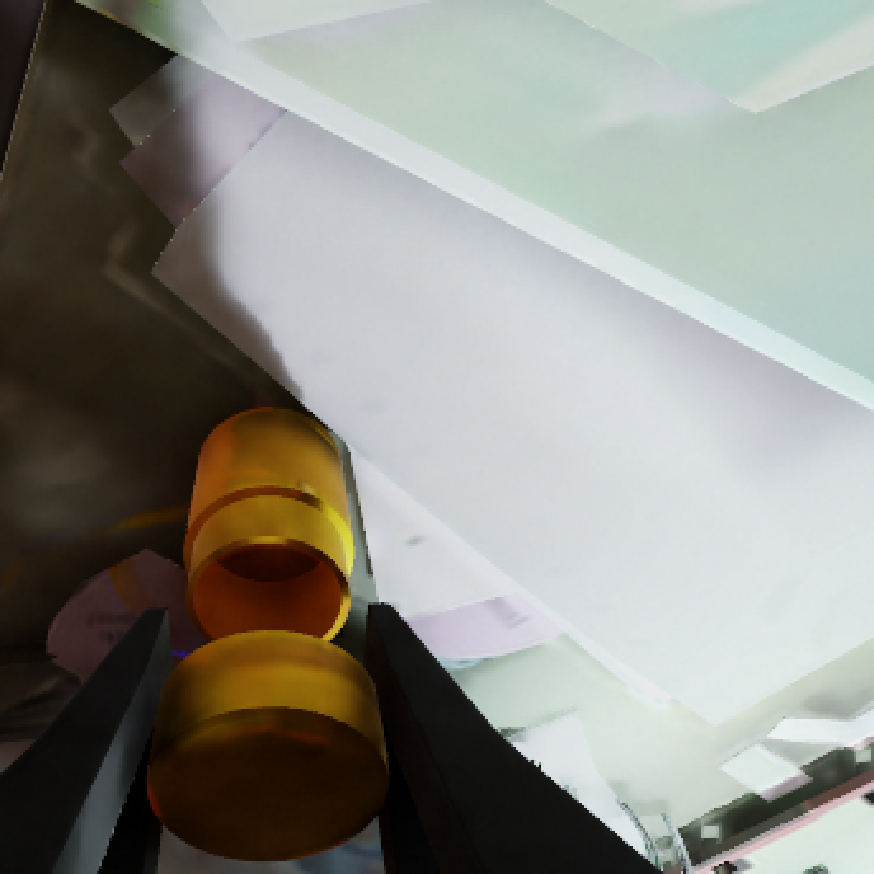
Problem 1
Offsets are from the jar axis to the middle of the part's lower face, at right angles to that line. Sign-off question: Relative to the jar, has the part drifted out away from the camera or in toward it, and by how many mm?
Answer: Out away from the camera, 2 mm
